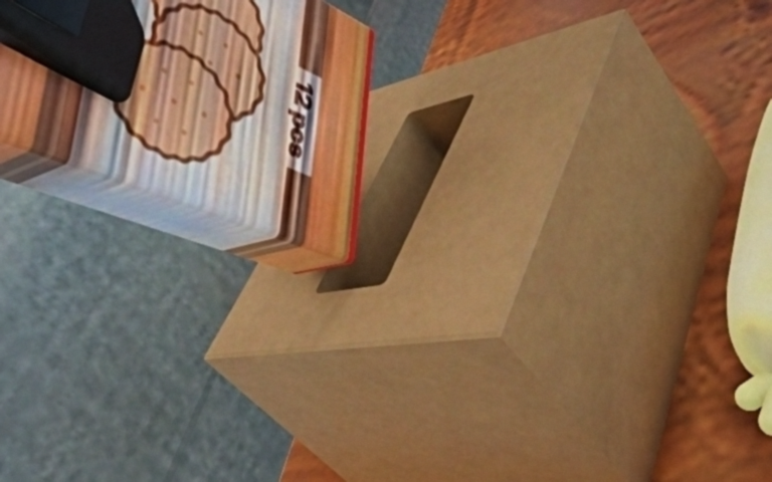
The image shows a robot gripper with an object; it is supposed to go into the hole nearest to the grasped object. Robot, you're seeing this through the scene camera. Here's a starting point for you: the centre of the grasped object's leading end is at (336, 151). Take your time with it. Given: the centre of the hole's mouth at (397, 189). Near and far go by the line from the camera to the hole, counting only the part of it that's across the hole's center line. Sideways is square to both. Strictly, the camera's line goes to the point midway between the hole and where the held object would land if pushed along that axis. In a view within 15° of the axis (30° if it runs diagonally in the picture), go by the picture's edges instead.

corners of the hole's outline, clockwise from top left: (408, 112), (475, 93), (384, 284), (314, 294)
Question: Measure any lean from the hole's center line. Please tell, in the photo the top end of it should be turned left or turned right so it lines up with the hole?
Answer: right
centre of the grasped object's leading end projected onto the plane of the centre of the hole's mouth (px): (375, 195)
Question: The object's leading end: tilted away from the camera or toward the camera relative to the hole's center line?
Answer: away
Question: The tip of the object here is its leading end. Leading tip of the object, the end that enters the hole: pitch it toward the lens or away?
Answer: Toward the lens
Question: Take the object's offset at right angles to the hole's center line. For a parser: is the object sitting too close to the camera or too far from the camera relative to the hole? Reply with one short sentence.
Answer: It is too far from the camera.
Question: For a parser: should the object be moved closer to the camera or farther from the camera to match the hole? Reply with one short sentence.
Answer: It should be moved closer to the camera.
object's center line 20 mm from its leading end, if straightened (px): (270, 77)
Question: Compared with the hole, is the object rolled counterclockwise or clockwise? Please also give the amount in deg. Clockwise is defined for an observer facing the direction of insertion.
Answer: 2° counterclockwise
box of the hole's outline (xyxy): [314, 93, 475, 294]
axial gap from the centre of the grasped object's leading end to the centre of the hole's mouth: 12.9 mm
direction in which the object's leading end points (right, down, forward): [0.69, 0.27, 0.68]
